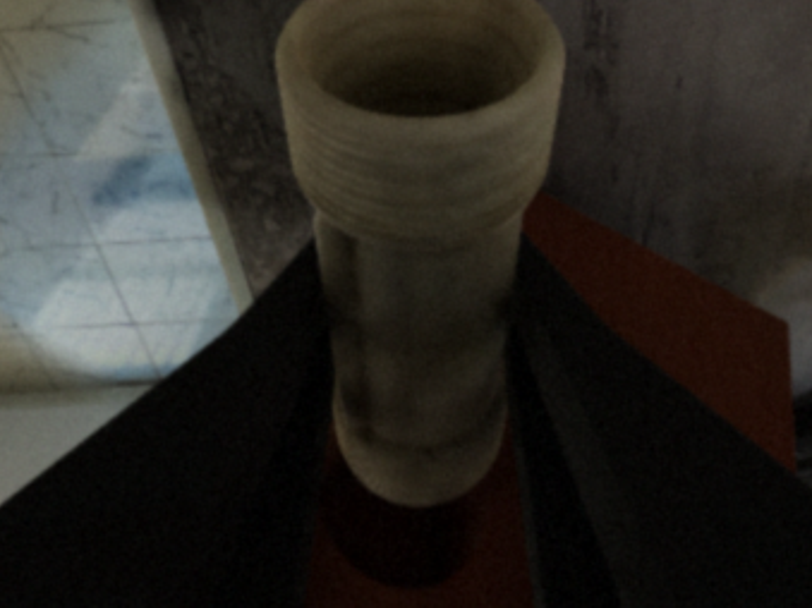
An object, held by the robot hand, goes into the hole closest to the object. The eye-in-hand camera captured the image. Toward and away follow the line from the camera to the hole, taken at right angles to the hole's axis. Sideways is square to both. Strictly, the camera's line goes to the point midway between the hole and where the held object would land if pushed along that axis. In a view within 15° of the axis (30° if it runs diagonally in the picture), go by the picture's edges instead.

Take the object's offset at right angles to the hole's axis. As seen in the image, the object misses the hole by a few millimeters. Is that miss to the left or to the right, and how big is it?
To the left, 2.3 mm
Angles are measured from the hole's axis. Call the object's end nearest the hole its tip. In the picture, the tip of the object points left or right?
right
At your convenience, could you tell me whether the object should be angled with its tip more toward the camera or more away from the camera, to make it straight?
Toward
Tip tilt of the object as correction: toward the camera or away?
As correction, the tip should be tilted 11.9° toward the camera.
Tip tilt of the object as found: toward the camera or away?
As found, the tip is tilted 11.9° away from the camera.
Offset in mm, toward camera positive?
-4.4 mm
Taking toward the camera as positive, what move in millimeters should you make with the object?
4.4 mm
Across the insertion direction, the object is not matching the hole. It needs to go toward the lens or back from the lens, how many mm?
Toward the lens, 4.4 mm.
